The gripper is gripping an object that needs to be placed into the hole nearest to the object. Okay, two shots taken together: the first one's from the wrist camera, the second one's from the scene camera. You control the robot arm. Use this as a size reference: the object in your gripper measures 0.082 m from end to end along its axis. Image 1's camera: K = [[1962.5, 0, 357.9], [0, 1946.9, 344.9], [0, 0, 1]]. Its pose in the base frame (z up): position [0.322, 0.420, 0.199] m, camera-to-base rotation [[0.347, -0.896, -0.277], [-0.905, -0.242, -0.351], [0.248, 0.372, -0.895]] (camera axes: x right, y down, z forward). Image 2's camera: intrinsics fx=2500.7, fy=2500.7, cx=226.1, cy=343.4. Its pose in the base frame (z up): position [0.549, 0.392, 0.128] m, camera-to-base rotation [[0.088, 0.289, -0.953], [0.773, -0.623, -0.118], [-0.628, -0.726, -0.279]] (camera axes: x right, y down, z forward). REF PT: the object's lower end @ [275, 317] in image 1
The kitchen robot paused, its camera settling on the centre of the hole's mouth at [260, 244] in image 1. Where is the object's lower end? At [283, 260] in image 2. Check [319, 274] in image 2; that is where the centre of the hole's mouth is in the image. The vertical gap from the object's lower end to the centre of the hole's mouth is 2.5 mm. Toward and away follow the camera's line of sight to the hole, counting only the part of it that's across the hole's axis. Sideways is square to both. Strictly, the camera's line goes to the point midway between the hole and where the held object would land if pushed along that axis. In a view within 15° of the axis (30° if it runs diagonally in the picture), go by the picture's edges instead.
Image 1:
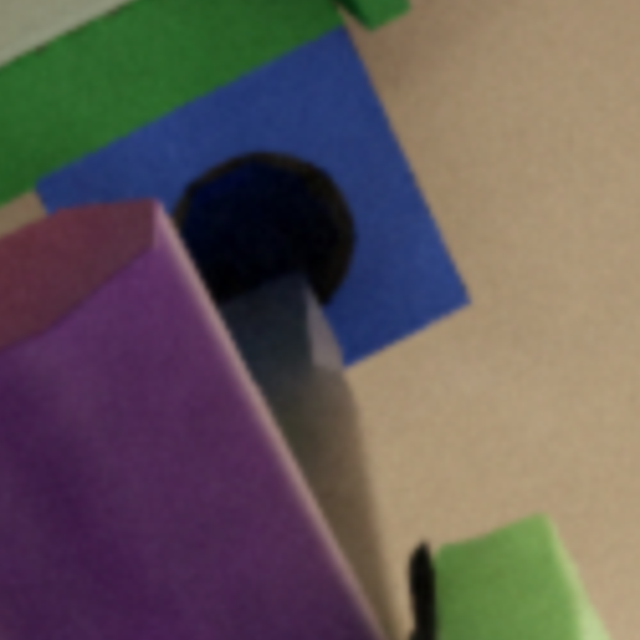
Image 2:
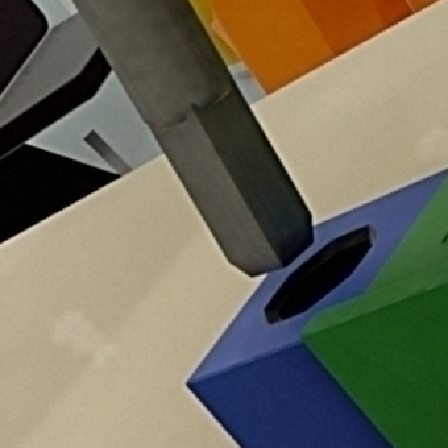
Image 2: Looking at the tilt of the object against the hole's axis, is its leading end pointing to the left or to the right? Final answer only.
Left
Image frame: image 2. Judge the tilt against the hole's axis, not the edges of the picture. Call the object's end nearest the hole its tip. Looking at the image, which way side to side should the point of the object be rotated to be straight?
Right
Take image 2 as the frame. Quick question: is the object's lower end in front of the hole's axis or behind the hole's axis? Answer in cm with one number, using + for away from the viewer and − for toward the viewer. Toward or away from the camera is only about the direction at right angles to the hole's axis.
0.5
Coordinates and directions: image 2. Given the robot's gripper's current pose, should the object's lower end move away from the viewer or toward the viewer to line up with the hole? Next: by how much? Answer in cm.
Toward, 0.5 cm
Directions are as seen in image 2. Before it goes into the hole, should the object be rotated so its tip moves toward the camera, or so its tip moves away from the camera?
It should be rotated so its tip moves away from the camera.
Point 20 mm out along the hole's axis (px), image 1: [316, 333]
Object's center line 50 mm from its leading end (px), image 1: [304, 629]
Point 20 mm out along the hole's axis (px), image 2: [206, 140]
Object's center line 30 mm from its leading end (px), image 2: [149, 32]
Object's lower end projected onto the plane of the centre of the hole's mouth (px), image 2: [296, 276]
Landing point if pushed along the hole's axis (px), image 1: [268, 306]
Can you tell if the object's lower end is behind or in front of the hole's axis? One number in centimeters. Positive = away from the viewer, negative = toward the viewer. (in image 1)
0.5
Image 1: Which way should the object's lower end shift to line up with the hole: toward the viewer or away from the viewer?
Toward
